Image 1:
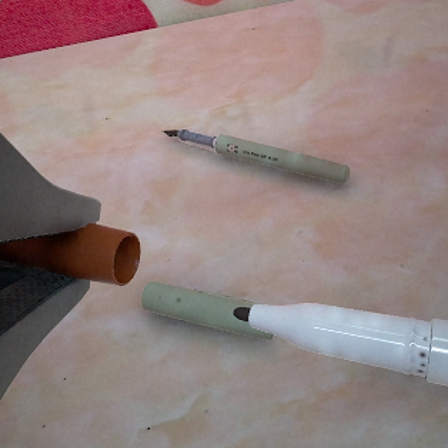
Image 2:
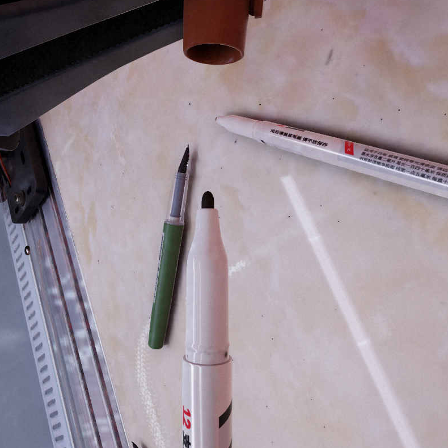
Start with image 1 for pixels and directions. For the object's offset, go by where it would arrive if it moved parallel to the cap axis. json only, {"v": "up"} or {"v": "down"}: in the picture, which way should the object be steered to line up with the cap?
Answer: {"v": "up"}
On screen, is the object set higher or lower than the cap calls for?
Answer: lower
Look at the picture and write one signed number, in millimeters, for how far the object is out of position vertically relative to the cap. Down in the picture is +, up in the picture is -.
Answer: +5.2 mm
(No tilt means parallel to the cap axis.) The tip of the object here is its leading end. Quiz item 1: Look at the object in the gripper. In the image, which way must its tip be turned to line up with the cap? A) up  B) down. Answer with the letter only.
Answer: A
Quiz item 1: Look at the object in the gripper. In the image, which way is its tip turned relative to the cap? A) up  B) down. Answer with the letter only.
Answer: B
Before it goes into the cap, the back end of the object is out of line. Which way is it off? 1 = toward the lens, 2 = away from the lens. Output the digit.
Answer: 2
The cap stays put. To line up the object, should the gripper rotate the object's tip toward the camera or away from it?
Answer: Rotate the tip 3° away from the camera.
